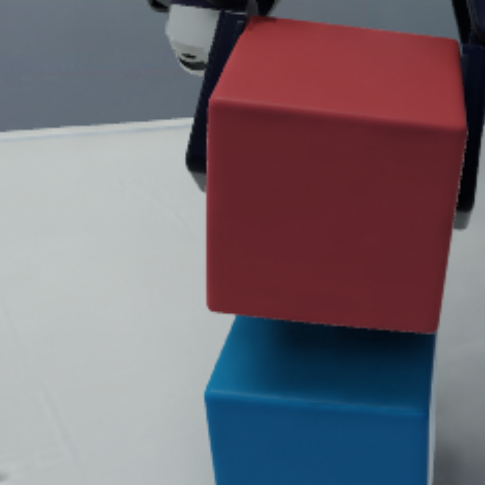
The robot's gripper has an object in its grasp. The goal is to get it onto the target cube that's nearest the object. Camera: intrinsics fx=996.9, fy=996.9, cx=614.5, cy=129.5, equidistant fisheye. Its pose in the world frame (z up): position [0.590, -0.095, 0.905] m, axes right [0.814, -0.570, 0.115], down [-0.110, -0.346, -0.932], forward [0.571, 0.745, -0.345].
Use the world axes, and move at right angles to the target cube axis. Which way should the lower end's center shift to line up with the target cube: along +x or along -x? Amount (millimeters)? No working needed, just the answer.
2.0 mm -x
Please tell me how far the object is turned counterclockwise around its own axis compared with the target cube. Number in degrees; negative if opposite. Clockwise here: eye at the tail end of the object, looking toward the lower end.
5
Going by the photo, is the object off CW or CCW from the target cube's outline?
It's off 5° CCW.
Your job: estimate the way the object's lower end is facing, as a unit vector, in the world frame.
[-0.04, 0.10, -0.99]
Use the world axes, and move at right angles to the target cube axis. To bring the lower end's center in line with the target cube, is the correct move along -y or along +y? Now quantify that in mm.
5.1 mm -y
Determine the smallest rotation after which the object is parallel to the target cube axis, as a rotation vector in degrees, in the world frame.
[-6, -2, 0]
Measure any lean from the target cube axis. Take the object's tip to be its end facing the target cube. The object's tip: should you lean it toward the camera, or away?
toward
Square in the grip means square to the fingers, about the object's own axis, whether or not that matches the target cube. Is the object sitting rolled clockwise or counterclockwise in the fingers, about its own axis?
Counterclockwise
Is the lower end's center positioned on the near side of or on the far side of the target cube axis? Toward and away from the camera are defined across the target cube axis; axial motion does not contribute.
Far side
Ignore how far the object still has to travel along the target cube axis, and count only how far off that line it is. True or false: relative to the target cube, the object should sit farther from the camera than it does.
False
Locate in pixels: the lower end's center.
(328,263)
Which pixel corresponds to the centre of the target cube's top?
(329,339)
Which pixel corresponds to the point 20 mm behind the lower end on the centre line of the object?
(334,188)
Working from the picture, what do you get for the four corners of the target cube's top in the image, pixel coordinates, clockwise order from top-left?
(249,278), (440,293), (428,411), (200,391)
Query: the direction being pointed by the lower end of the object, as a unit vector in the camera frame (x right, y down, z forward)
[-0.20, 0.90, 0.40]
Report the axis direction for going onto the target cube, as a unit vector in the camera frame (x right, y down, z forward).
[-0.12, 0.93, 0.34]
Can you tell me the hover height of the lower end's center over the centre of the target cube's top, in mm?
17.3
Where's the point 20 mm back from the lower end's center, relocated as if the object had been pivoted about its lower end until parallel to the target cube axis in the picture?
(328,184)
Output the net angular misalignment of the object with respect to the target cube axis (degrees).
6
